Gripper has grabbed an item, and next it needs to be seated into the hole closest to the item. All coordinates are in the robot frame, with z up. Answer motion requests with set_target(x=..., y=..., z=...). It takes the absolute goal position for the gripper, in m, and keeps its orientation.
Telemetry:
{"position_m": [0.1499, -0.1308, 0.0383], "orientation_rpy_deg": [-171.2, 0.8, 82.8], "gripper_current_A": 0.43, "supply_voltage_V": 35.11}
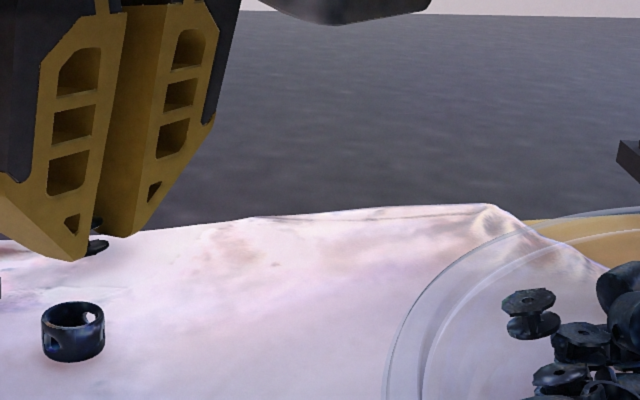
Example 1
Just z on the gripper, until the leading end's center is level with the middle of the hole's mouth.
set_target(x=0.1499, y=-0.1308, z=0.0164)
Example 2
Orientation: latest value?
[-171.2, 0.8, 82.8]
